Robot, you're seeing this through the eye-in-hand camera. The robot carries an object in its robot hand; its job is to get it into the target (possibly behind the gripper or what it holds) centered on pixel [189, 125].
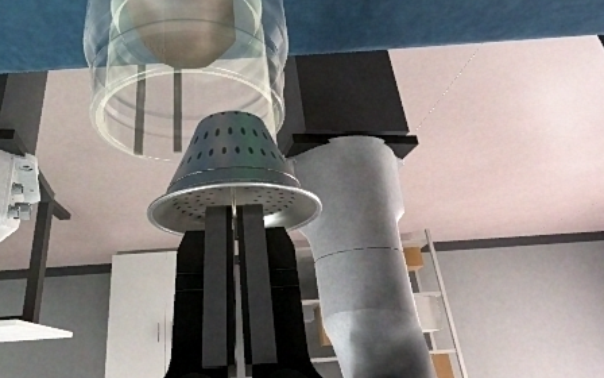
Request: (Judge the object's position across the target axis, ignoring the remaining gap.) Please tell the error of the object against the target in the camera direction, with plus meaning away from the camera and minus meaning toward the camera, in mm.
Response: +1.9 mm
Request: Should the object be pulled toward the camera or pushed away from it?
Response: pulled
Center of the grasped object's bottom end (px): (230, 128)
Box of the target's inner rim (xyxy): [101, 74, 274, 162]
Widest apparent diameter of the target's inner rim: 173 px
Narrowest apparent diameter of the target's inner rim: 88 px
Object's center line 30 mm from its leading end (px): (235, 227)
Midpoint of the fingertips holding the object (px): (236, 243)
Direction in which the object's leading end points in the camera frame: [-0.05, -0.90, 0.44]
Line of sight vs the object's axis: 60.5°
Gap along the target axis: 0.4 mm
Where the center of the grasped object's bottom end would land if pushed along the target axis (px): (230, 127)
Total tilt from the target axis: 0.9°
